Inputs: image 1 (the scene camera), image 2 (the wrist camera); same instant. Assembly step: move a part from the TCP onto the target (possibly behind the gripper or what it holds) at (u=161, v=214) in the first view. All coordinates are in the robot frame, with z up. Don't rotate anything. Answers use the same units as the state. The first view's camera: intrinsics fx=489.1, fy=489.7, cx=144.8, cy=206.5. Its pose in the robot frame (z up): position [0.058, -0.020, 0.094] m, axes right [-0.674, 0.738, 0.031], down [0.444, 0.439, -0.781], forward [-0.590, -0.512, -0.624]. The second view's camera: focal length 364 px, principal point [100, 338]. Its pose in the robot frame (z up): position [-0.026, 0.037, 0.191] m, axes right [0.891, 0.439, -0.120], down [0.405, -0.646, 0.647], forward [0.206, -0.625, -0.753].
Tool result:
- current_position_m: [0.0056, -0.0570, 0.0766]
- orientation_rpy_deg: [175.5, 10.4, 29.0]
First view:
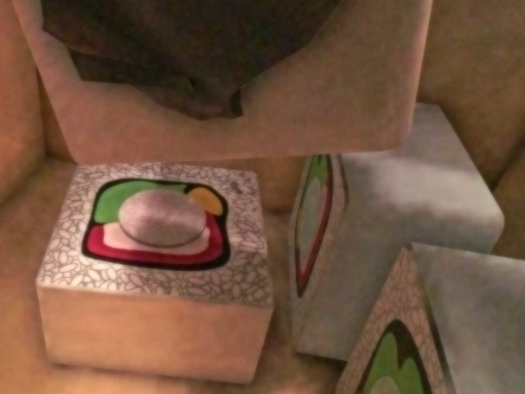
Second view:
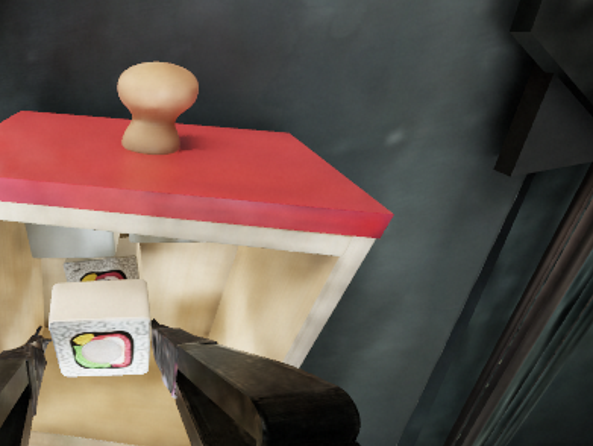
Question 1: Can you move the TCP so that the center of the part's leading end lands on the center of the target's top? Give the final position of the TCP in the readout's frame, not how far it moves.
[0.0080, -0.0665, 0.0493]
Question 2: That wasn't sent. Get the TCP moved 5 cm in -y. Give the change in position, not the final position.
[0.0000, -0.0500, 0.0000]
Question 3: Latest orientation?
[175.5, 10.4, 29.0]
